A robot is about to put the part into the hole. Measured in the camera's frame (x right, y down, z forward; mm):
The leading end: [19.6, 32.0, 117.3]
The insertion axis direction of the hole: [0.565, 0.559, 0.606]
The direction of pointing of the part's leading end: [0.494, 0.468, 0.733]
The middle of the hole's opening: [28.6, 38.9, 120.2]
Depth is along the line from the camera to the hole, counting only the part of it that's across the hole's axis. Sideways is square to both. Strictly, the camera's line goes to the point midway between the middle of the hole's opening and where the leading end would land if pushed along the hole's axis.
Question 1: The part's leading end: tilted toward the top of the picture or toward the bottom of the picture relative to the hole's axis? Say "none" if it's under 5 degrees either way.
none
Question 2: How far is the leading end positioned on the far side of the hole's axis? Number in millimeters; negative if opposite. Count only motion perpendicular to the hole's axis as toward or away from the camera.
4.7
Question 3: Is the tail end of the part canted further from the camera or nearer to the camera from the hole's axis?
Nearer
